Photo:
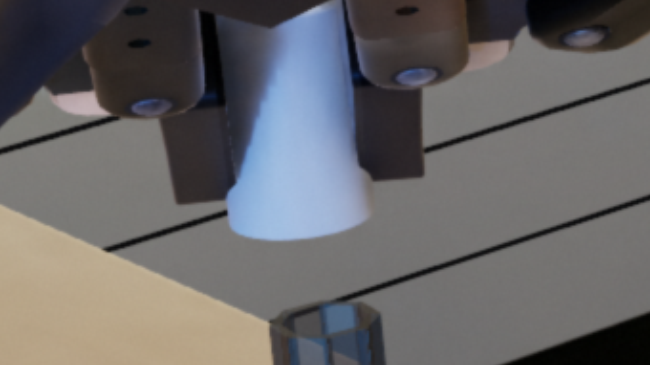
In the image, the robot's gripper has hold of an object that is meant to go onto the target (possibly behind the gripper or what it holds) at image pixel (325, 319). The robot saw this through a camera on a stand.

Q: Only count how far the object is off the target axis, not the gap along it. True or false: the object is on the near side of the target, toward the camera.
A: False
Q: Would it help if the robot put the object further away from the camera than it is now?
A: No
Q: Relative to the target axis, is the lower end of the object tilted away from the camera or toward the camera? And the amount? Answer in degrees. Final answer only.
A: Toward, 1.3 degrees
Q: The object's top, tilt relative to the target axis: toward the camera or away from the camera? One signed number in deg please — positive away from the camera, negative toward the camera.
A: 1.3
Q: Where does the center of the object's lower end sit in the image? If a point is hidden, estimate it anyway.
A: (302, 216)
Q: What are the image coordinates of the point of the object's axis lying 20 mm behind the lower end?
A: (284, 57)
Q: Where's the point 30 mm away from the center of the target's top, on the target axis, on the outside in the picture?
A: (299, 83)
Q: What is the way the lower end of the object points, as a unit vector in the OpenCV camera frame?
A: [0.11, 0.94, 0.32]
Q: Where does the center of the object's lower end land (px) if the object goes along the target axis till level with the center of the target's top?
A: (313, 314)
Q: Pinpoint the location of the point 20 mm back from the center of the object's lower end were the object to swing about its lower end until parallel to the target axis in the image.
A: (285, 58)
